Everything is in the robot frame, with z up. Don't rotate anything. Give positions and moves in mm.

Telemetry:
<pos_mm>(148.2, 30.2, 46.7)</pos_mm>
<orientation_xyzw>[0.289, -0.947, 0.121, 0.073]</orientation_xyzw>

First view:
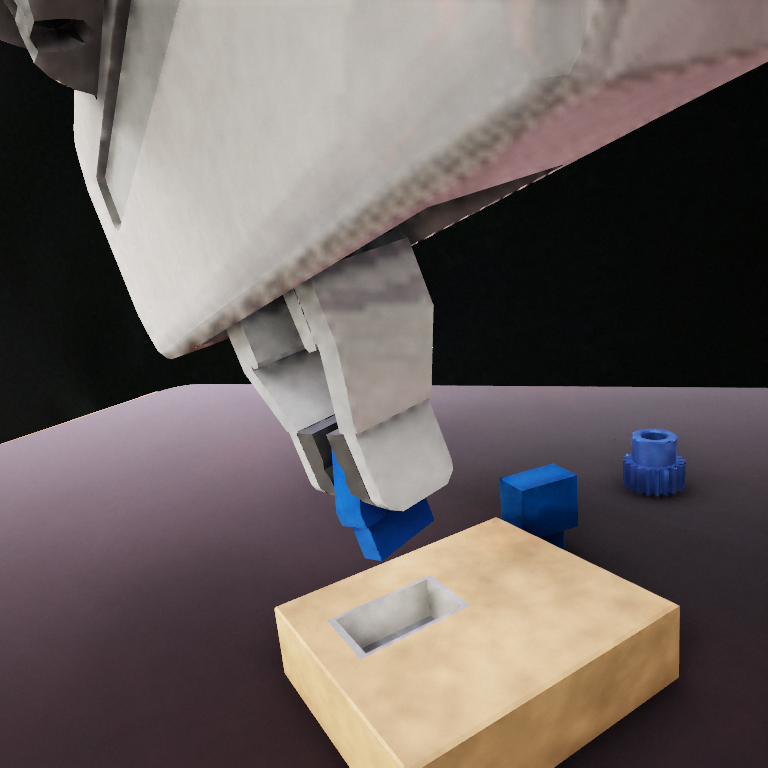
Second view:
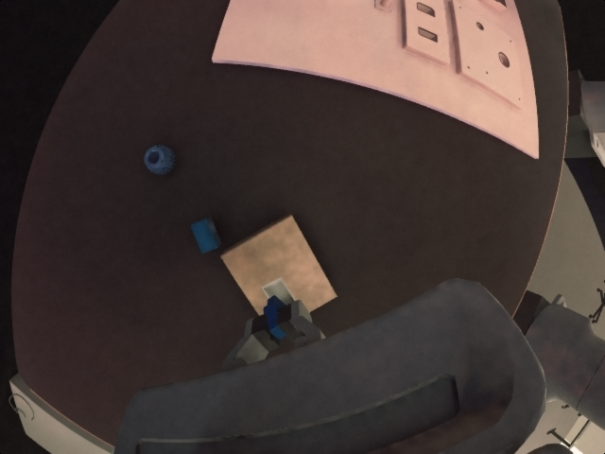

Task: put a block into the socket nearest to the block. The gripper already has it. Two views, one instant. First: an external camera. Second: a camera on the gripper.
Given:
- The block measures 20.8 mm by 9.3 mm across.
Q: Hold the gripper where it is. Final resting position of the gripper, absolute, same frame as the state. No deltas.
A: (148.2, 30.2, 46.7)
